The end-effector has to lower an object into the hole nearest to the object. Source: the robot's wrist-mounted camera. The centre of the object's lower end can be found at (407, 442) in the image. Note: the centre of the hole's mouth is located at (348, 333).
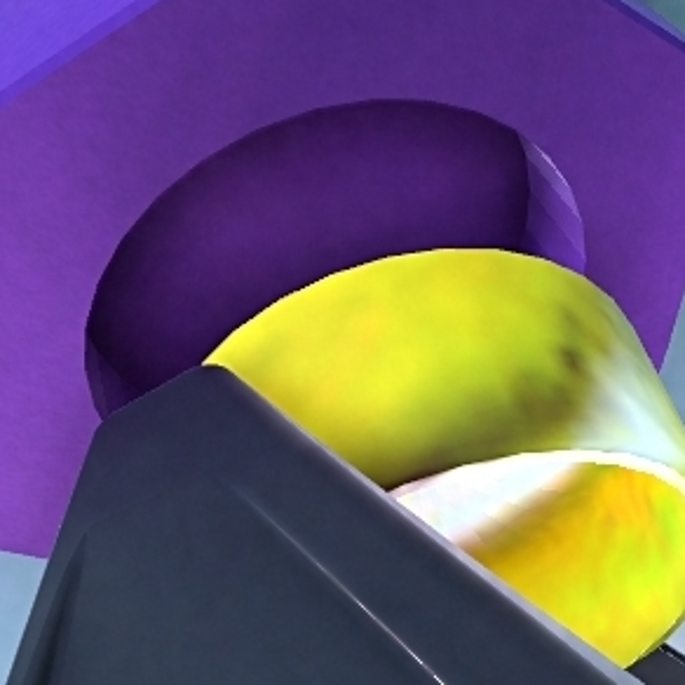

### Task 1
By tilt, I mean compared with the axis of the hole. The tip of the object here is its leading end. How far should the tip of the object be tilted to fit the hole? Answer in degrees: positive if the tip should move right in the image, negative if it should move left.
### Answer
-4.7°
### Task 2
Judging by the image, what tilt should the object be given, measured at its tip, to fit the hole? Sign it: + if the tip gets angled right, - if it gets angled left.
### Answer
-4.7°
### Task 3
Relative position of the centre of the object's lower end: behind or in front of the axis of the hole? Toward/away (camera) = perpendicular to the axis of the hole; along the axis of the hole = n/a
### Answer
Behind
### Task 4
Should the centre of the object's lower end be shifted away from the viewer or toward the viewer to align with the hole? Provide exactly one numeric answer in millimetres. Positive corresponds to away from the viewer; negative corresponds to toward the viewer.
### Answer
-8
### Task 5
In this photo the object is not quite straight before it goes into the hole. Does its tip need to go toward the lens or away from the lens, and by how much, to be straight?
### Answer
Toward the lens, 2.1°
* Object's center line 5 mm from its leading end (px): (424, 490)
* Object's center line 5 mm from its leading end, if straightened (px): (430, 489)
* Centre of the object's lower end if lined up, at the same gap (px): (372, 384)
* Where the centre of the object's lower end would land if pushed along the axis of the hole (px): (383, 391)
